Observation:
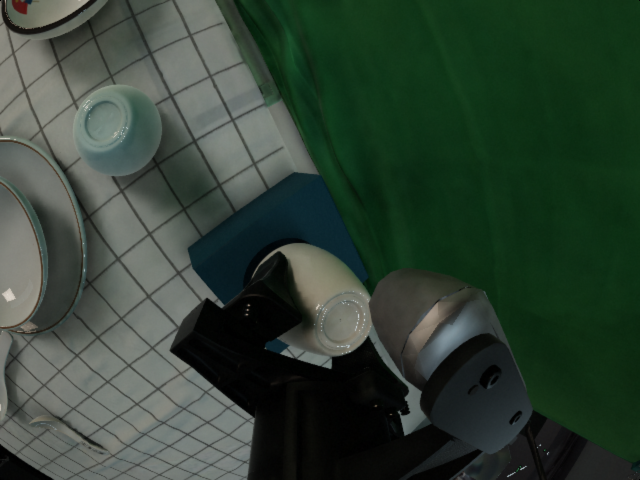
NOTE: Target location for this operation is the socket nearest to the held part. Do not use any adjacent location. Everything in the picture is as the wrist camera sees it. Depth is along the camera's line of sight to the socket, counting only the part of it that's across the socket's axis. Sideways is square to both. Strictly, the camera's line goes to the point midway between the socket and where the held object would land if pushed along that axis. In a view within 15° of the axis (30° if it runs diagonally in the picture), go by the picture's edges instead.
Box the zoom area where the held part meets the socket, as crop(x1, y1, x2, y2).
crop(190, 210, 390, 410)
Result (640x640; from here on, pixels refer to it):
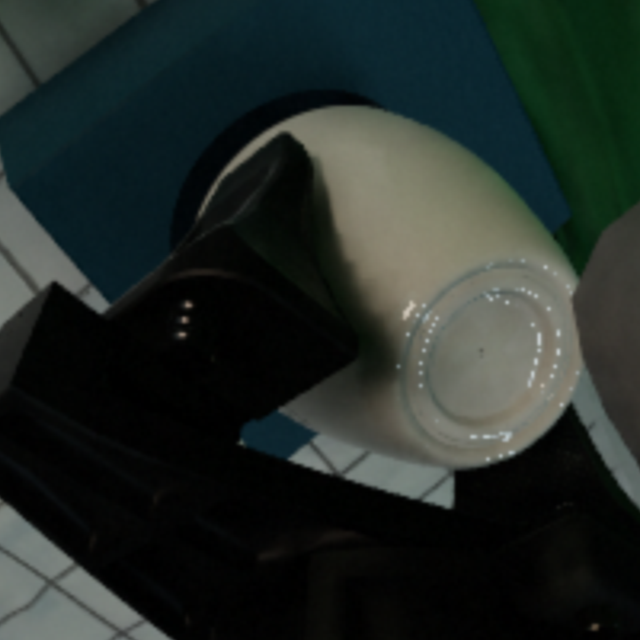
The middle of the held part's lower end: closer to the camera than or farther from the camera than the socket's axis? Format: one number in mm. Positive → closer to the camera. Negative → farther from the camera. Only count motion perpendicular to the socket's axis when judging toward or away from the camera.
3.2
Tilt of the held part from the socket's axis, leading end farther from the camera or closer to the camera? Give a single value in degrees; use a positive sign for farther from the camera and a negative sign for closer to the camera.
11
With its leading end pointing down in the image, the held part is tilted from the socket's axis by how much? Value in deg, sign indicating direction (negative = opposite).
4
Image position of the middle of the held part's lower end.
(337, 255)
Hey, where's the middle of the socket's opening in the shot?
(306, 225)
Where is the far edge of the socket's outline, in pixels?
(385, 298)
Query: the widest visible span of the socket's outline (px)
279 px
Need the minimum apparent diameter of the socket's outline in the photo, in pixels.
232 px
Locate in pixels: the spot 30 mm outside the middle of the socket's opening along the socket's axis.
(356, 271)
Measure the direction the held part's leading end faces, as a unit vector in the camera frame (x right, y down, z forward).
[-0.44, -0.09, 0.89]
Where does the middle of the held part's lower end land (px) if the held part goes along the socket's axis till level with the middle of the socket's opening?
(298, 219)
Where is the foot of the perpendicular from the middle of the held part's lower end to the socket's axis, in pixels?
(345, 261)
